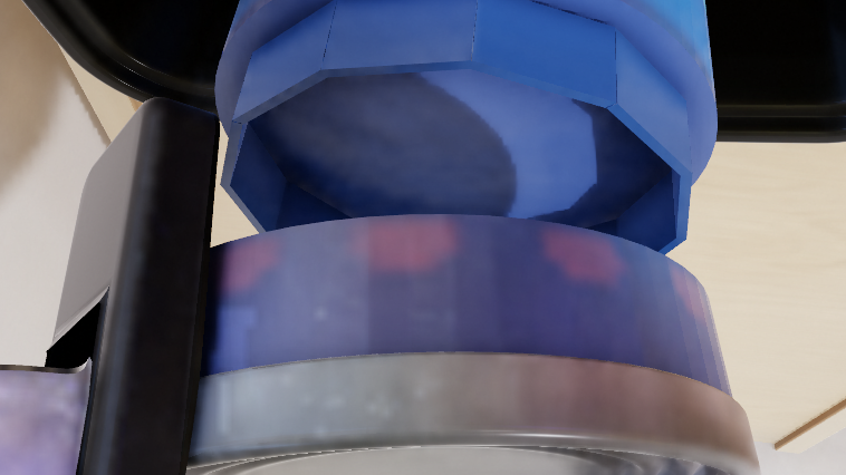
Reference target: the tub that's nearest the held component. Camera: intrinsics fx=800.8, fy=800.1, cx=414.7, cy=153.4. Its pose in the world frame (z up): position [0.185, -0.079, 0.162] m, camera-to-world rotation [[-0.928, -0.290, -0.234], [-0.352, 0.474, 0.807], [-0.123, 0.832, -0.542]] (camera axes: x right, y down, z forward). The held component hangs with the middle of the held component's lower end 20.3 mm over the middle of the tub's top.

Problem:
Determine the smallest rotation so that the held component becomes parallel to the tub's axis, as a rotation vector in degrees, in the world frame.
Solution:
[-2, 8, 0]

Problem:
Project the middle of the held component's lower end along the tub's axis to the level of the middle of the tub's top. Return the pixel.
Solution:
(430, 210)

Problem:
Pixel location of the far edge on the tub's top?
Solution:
(436, 302)

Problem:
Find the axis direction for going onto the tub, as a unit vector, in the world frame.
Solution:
[0.00, 0.00, -1.00]

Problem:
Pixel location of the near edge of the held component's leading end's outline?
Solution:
(425, 212)

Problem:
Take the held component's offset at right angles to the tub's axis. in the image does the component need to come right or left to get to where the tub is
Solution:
right

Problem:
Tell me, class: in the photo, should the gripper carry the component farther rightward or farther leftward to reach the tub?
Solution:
It should carry it farther rightward.

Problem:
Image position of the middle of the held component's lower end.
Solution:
(412, 347)

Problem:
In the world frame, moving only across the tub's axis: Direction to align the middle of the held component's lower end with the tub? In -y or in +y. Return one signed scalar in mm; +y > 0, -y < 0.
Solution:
-1

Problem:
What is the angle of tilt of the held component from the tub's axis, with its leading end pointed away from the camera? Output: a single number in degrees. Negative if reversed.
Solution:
0

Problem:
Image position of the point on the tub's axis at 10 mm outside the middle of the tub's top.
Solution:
(442, 277)

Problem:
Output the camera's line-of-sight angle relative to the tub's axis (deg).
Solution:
61°

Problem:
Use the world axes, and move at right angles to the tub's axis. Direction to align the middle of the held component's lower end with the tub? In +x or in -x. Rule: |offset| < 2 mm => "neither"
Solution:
-x

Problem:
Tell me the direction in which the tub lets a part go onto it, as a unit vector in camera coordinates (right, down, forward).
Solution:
[0.12, -0.83, 0.54]

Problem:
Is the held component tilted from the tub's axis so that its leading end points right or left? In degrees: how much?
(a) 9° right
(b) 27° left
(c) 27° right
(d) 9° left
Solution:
d

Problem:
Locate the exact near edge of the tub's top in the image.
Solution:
(470, 66)

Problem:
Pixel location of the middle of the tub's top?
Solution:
(449, 213)
